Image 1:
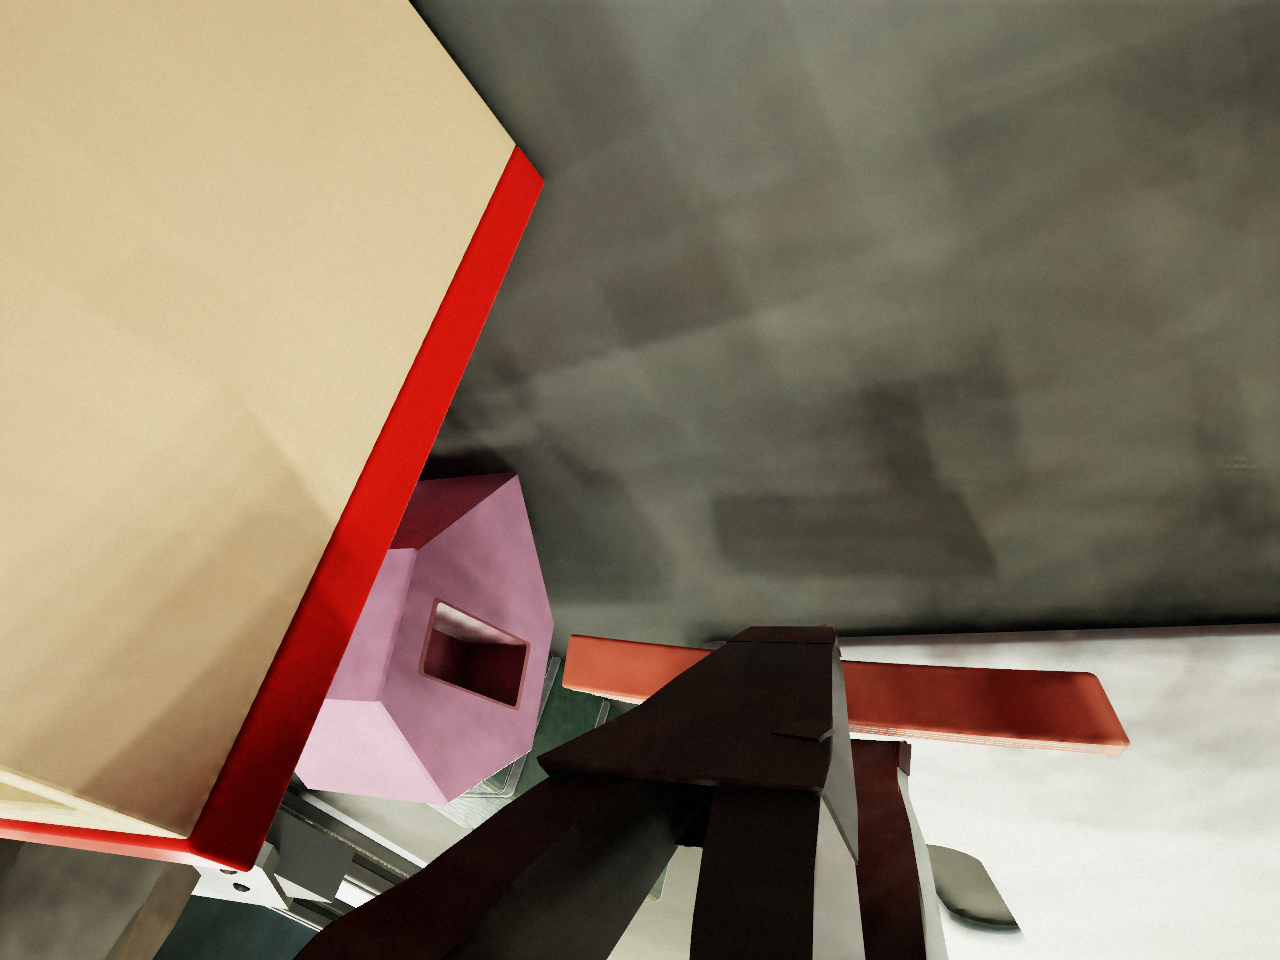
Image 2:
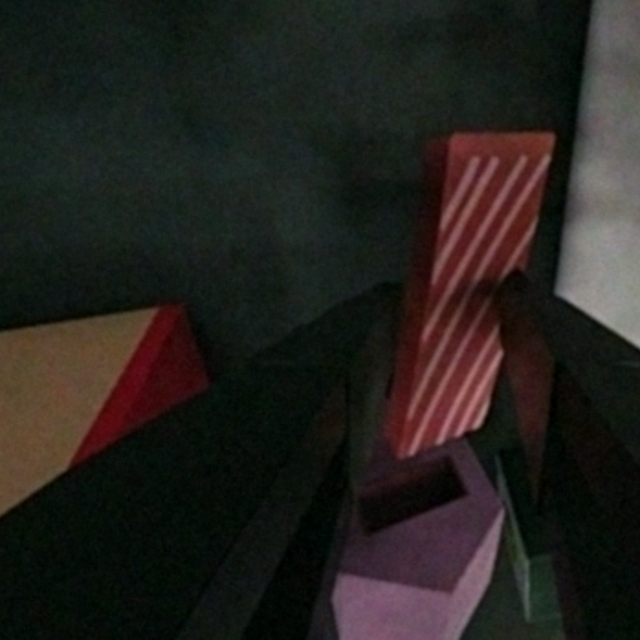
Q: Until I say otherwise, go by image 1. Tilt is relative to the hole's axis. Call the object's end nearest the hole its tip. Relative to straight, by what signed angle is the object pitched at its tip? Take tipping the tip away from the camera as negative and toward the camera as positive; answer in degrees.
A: +2°
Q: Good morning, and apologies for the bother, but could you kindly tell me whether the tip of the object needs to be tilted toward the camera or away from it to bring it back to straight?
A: Away
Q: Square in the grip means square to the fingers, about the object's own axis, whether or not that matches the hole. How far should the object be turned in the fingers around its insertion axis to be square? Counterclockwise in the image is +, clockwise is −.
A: -33°
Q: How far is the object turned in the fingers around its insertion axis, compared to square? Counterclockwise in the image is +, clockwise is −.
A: 33°
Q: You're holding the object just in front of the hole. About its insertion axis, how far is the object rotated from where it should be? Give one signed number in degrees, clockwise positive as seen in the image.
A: -6°
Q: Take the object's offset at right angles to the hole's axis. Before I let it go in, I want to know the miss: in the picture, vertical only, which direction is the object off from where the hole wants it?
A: Down
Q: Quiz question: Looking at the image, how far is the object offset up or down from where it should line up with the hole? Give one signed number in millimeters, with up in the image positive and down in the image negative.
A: -2 mm
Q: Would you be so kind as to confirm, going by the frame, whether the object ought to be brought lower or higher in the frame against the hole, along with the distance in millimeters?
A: Higher, 2 mm
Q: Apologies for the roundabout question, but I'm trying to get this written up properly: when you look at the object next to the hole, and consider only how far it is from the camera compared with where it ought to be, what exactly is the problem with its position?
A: It's too far from the camera
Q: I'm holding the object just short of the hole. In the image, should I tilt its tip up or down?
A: Down
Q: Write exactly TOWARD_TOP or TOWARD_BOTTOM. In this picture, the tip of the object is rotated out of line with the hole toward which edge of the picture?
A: TOWARD_TOP
